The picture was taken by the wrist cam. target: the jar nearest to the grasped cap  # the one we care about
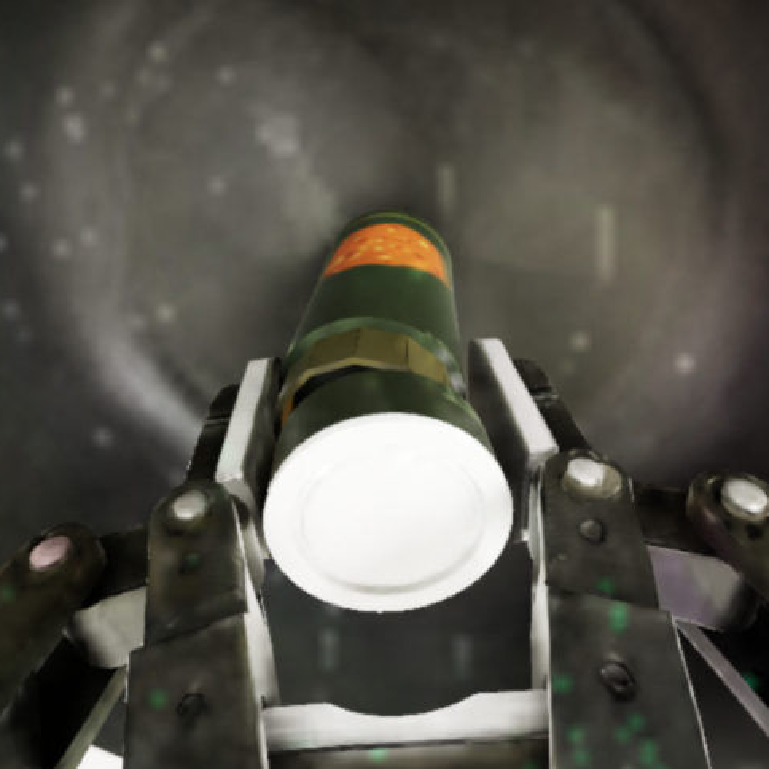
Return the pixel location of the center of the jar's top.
(365, 438)
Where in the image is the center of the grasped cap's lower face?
(382, 465)
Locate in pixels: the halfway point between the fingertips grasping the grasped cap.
(376, 374)
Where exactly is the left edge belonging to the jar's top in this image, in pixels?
(271, 425)
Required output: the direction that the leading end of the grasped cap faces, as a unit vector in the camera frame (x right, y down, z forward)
[-0.03, -0.37, 0.93]
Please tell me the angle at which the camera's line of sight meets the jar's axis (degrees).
41°
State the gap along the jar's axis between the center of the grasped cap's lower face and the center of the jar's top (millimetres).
4 mm
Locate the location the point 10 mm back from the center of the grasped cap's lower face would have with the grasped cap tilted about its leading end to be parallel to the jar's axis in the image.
(377, 507)
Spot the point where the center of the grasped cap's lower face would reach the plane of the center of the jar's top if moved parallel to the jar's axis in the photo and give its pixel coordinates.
(384, 449)
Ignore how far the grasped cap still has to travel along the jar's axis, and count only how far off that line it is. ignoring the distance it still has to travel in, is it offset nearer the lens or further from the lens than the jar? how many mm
further from the lens, 2 mm
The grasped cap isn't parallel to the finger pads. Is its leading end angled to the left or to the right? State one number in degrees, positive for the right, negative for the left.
-1
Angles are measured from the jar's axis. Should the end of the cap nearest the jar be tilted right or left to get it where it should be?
right
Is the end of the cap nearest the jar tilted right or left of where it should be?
left
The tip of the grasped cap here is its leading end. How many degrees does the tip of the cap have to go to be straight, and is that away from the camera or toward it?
6°, toward the camera
